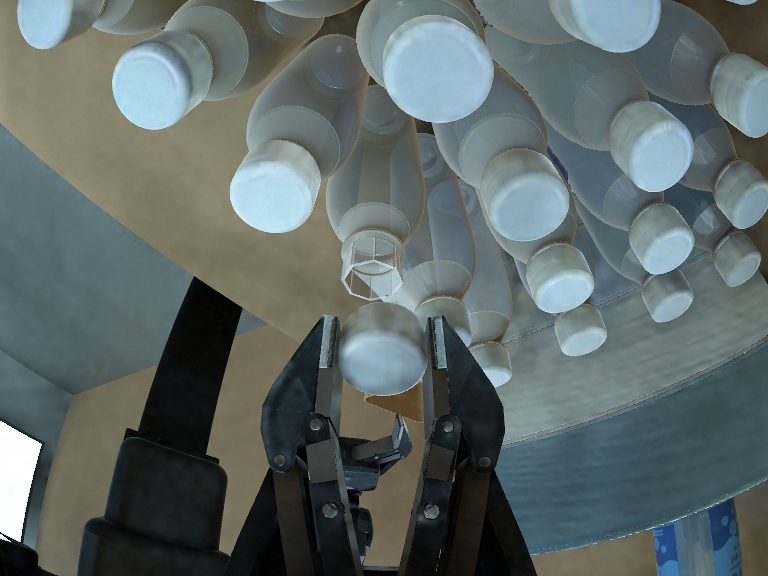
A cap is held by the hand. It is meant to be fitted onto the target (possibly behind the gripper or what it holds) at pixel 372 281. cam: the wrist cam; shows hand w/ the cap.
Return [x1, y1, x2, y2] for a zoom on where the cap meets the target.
[260, 200, 480, 420]
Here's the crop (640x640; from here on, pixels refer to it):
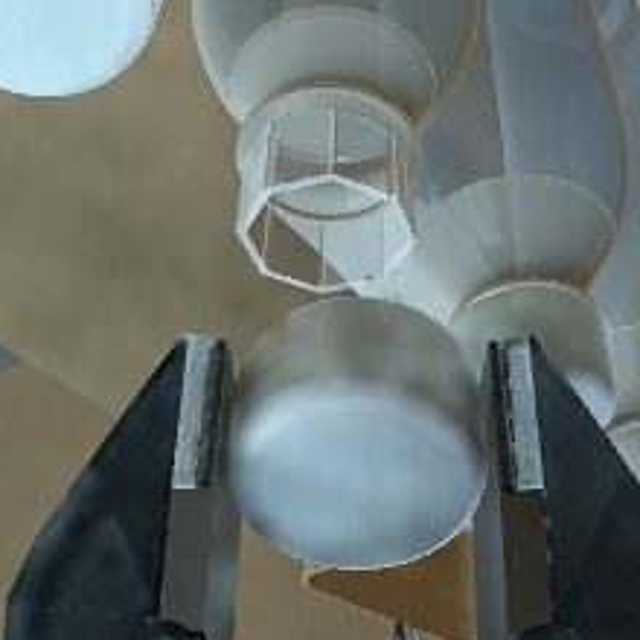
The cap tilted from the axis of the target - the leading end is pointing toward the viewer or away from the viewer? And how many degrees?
19° away
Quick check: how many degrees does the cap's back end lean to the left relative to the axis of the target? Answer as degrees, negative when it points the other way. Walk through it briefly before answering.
Leading end at (358, 396)
10 mm back along its center line: (357, 445)
If it were straight, that would be at (357, 462)
The difference has a component of 0.7 px to the left
At about 7.92 px/mm, that's 0.7 / 7.92 = 0.1 mm
Its back end leans asin(0.1 / 10) = 1° that way, so its leading end points to the right
Final answer: 1
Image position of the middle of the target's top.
(325, 237)
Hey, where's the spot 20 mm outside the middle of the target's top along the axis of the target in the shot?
(321, 346)
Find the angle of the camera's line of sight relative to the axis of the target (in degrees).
49
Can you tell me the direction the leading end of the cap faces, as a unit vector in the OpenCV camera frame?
[0.01, -0.50, 0.87]
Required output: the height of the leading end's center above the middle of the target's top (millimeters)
28.1
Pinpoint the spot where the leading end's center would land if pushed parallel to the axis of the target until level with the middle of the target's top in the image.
(360, 238)
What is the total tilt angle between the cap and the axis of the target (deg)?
19
